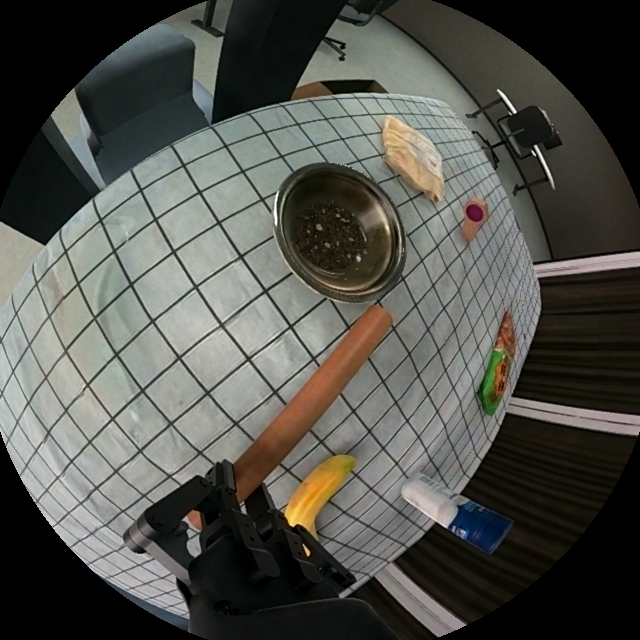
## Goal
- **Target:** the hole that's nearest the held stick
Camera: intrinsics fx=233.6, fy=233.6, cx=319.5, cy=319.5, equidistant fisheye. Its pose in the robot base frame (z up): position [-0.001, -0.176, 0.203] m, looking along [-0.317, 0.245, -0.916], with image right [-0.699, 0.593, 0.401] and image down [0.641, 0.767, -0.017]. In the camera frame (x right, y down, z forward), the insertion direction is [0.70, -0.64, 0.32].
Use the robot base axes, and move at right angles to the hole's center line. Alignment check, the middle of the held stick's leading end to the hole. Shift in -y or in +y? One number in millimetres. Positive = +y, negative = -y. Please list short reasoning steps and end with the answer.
Move right ≈ 7.4 mm, along [0.00, 0.83, 0.56]
Move down in the image ≈ -0.9 mm, along [0.00, 0.56, -0.83]
y: 7.4 × 0.83 + -0.9 × 0.56 = 5.6 mm
Answer: 5.6
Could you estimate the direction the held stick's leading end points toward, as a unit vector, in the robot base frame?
[-1.00, -0.08, -0.03]
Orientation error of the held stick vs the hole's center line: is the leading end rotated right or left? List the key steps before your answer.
Leading end at (380, 315)
50 mm back along its center line: (347, 358)
If it were straight, that would be at (342, 355)
The difference has a component of 5.5 px right
At about 1.24 px/mm, that's 5.5 / 1.24 = 4.4 mm
Its tail end leans asin(4.4 / 50) = 5° that way, so its leading end points left
Answer: left
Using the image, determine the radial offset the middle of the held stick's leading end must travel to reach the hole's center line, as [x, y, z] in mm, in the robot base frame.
[0.0, 5.7, 4.9]
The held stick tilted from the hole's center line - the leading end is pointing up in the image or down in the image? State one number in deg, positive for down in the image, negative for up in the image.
-1
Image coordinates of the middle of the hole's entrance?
(474, 213)
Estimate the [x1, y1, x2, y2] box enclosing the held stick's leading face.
[368, 304, 393, 325]
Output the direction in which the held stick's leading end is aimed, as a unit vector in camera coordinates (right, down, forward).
[0.63, -0.70, 0.33]
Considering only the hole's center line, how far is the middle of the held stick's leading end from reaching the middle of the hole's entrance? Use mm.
Unclear from this far: roughly 228 to 269 mm. A closer look would help.
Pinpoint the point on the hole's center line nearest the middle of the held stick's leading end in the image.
(387, 320)
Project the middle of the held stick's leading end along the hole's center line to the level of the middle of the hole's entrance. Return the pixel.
(470, 210)
